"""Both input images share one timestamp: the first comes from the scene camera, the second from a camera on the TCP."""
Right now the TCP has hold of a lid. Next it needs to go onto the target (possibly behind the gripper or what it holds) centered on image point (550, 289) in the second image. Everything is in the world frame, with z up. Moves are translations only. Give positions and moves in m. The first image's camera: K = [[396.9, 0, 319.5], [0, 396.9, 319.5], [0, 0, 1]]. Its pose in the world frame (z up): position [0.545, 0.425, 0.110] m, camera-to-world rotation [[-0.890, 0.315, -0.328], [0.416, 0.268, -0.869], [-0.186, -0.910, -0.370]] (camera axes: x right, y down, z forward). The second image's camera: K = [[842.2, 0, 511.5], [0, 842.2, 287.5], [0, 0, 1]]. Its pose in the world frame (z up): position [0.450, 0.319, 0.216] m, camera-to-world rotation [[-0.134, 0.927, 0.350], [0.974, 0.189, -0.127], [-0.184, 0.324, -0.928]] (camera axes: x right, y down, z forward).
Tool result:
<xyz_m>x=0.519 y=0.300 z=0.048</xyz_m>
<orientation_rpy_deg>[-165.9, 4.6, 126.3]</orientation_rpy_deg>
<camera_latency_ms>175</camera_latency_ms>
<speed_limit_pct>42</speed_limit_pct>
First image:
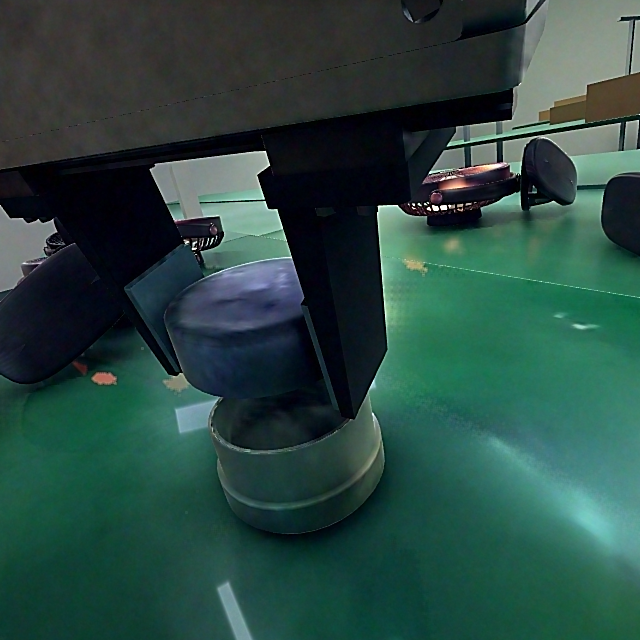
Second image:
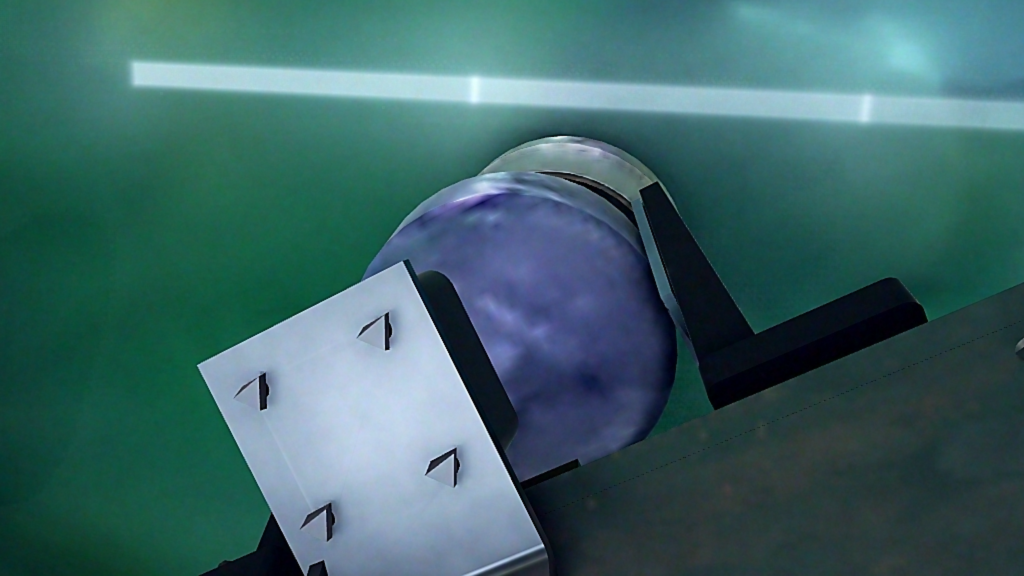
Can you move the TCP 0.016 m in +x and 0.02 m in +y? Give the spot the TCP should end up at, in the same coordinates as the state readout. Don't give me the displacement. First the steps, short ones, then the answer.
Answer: Now at x=0.519 y=0.300 z=0.048
Move by x=0.016 y=0.020 z=0.000
x: 0.519 + 0.016 = 0.535
y: 0.300 + 0.020 = 0.320
z: 0.048 + 0.000 = 0.048
Answer: x=0.535 y=0.320 z=0.048
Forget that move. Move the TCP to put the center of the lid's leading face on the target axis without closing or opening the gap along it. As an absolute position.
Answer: x=0.520 y=0.304 z=0.048
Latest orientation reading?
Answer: [-165.9, 4.6, 126.3]
